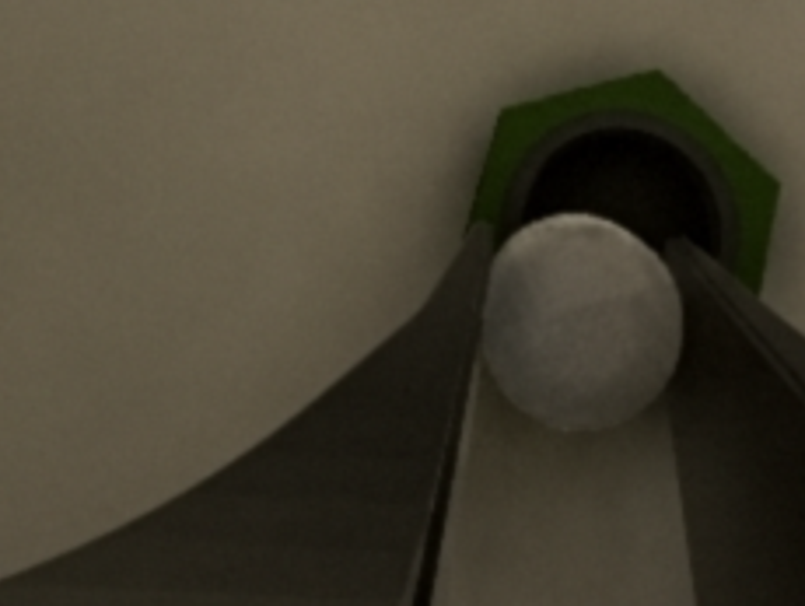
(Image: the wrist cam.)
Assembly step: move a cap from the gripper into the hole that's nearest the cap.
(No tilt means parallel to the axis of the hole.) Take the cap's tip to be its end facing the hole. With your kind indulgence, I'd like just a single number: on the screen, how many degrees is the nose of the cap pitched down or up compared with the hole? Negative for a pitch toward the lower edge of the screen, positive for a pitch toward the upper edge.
+11°
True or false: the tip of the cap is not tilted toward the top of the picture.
False
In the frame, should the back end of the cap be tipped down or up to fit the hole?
up
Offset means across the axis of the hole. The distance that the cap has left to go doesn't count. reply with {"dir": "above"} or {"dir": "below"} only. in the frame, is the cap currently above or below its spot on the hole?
{"dir": "below"}
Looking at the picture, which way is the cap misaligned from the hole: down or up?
Down
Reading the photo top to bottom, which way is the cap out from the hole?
Toward the bottom
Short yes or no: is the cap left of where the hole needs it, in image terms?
Yes
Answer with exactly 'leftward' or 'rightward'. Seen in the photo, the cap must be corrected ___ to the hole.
rightward
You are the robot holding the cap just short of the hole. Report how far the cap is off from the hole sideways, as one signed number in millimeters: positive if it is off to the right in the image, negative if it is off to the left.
-8.7 mm
